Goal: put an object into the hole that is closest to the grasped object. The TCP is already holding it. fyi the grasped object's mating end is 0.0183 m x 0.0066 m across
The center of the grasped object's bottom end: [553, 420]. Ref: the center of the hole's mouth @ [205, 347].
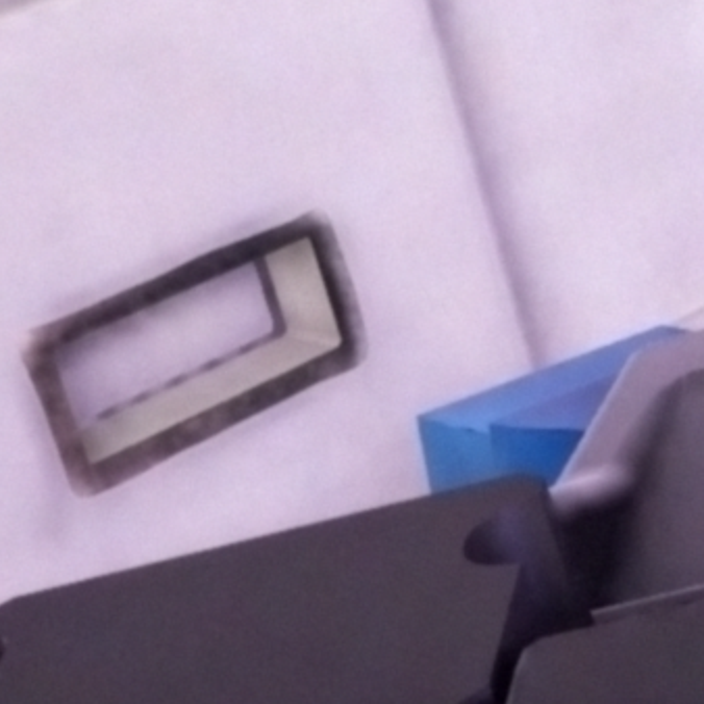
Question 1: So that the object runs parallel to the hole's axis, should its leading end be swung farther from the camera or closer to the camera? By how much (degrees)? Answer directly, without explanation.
1° farther

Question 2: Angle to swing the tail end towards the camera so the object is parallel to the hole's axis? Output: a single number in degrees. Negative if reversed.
1

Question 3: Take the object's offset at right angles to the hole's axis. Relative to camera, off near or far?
Far

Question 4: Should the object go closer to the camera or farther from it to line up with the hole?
Closer

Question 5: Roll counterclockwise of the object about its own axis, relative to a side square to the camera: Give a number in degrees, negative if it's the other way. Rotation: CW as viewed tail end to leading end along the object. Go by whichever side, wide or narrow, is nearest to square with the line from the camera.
29

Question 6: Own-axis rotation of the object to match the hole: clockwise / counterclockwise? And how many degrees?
7° counterclockwise

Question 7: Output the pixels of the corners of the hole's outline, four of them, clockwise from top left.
[48, 349], [313, 231], [349, 345], [91, 470]

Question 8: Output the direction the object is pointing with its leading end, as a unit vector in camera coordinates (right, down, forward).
[-0.61, -0.05, 0.79]

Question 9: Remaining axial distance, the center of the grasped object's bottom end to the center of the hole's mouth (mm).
27 mm

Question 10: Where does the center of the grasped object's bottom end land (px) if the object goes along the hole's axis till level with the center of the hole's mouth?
[327, 369]

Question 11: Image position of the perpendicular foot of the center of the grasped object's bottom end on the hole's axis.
[421, 397]
